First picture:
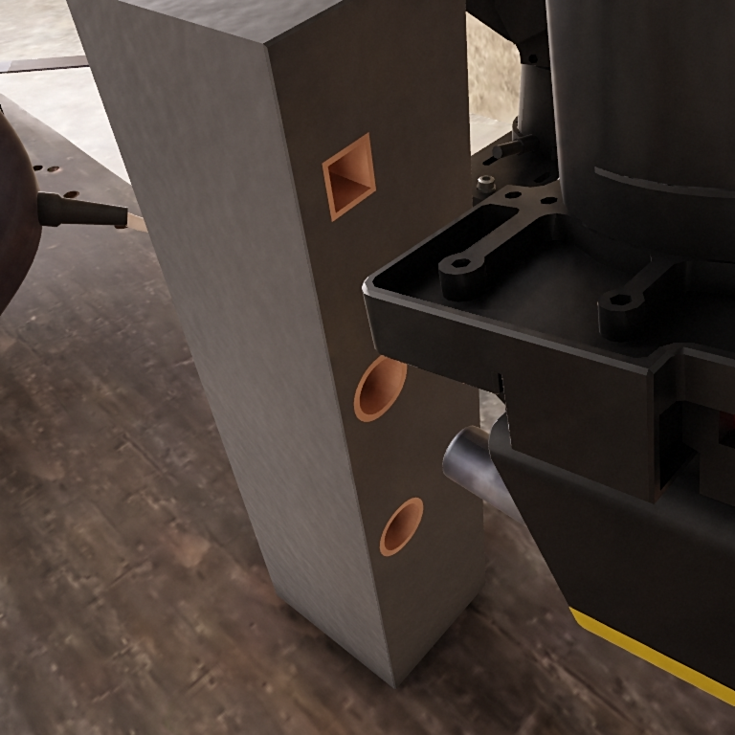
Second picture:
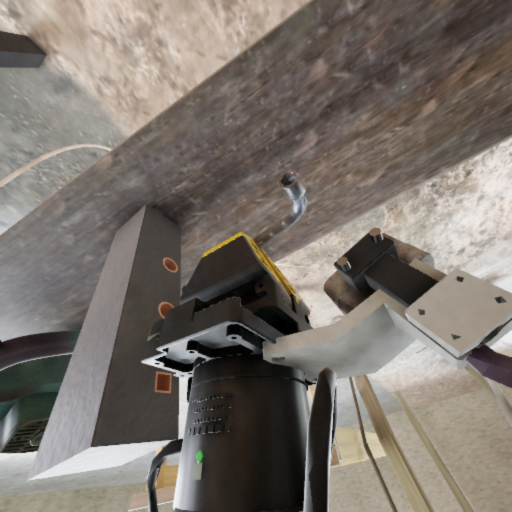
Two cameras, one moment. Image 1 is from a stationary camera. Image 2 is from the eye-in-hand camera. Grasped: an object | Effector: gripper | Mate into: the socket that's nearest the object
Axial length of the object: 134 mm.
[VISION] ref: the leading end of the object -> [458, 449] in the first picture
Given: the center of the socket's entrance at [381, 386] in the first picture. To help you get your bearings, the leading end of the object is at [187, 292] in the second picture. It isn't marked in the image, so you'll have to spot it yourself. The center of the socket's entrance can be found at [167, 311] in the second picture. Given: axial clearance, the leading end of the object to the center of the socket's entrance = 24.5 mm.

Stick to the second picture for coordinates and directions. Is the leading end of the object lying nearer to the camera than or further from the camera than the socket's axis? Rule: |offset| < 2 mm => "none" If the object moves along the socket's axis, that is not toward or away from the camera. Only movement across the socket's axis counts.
Further
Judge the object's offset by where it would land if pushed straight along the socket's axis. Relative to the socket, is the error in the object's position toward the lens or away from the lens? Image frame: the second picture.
Away from the lens
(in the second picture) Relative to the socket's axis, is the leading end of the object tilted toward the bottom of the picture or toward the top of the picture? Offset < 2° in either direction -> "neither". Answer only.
neither
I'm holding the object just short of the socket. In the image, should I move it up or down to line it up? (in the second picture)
down
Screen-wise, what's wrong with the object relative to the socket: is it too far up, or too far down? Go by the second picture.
It's too far up on the screen.
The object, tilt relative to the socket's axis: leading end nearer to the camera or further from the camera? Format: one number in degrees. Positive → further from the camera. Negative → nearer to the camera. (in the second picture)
-1
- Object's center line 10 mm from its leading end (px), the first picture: [493, 470]
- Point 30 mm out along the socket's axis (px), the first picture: [479, 440]
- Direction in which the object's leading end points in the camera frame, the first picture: [-0.75, -0.42, 0.52]
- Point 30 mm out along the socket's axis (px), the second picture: [191, 294]
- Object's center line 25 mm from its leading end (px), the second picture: [207, 278]
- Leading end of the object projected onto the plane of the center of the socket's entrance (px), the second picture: [168, 305]
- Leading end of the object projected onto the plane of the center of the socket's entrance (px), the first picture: [381, 405]
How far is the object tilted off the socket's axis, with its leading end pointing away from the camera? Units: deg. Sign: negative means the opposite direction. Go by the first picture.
-1
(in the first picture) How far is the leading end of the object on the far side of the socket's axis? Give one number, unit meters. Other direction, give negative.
0.0046
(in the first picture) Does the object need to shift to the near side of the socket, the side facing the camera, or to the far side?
near
